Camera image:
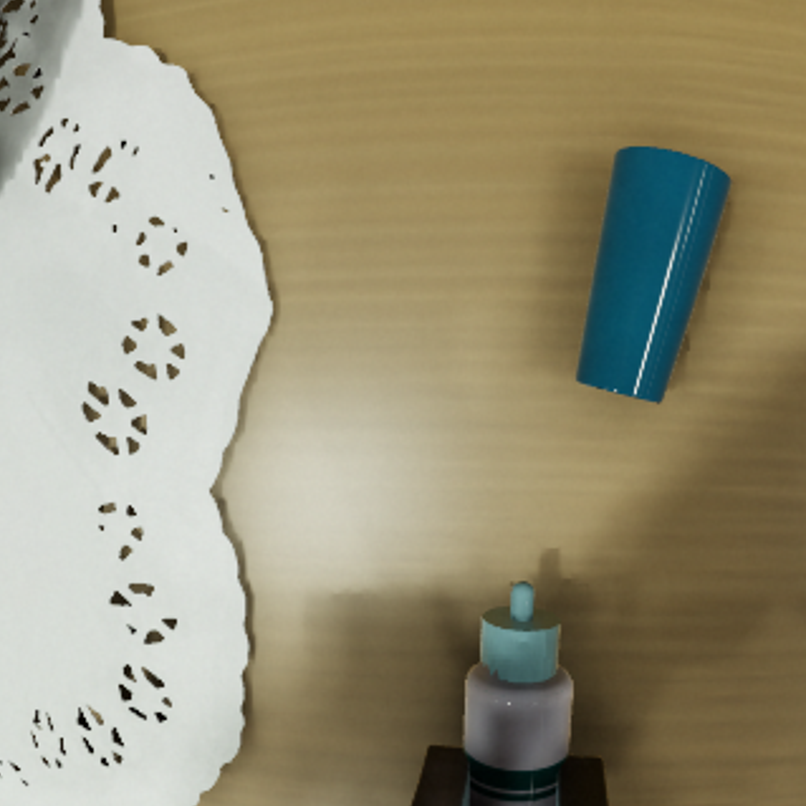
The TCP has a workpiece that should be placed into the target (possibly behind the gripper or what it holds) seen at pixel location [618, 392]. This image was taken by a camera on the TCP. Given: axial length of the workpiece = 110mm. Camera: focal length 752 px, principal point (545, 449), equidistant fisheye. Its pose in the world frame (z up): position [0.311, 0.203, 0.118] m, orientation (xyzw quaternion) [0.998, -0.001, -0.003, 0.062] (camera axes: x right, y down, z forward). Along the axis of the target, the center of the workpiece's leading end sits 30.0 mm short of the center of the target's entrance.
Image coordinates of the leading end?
(523, 581)

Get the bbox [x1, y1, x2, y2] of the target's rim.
[579, 382, 657, 402]

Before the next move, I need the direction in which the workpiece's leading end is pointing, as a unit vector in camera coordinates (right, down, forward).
[0.06, -0.99, -0.10]

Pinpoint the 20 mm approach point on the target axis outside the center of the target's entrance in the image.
(583, 524)

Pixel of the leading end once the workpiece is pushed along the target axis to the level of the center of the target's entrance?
(573, 381)

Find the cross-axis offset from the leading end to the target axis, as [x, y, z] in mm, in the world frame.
[6.5, -1.6, -2.1]

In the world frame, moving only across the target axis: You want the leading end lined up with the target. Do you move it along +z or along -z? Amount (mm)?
Can't tell exactly from this view: somewhere between 13.0 mm -z and 2.0 mm +z. I'd look again from closer, or from another side.

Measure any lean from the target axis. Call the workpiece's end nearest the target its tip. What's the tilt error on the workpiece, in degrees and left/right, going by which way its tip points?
11° left

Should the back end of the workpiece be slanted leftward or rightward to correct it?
It should be slanted leftward.

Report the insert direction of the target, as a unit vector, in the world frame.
[0.24, 0.97, -0.01]

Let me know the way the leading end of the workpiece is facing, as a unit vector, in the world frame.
[0.06, 1.00, -0.02]
